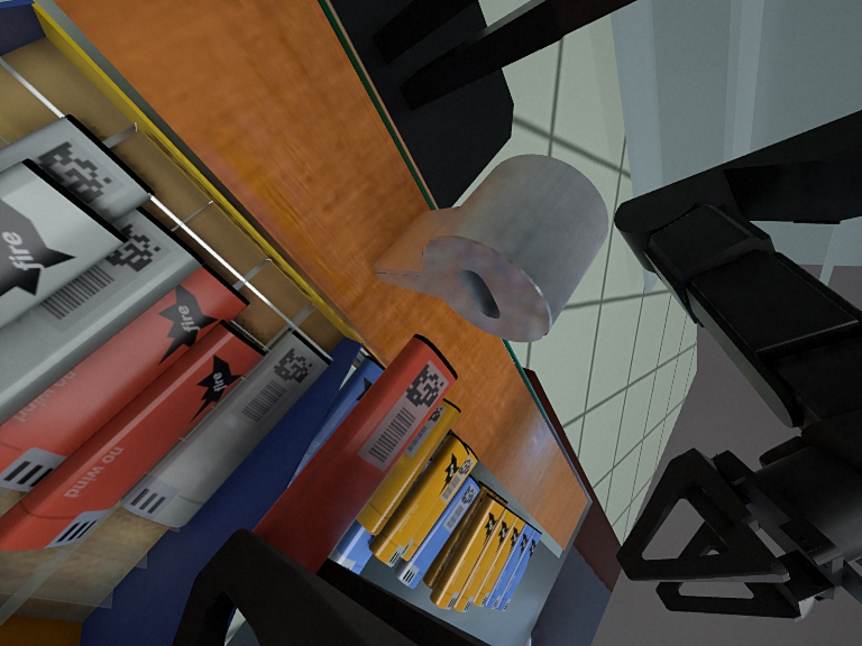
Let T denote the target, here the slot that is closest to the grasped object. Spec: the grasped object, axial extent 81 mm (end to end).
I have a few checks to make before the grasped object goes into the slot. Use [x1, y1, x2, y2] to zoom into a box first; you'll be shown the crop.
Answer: [240, 146, 740, 646]
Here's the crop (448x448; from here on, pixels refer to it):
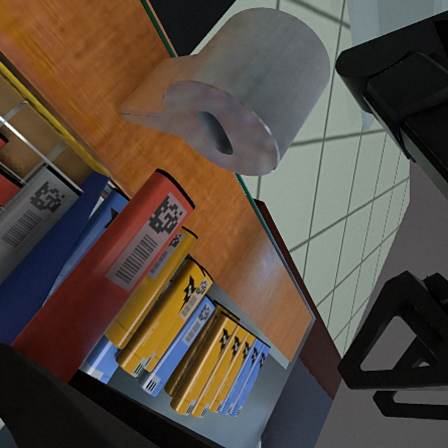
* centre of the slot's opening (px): (215, 134)
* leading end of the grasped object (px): (176, 188)
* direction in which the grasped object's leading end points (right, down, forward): [0.60, -0.74, 0.31]
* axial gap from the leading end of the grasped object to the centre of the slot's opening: 0.0288 m
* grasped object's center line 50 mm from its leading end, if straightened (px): (87, 307)
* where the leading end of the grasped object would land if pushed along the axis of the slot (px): (217, 134)

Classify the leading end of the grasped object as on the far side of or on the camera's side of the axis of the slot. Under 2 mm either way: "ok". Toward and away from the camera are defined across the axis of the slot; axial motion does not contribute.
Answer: ok

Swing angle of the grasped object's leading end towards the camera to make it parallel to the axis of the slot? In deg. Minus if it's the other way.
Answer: -1

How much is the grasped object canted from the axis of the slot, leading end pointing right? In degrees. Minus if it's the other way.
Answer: 1
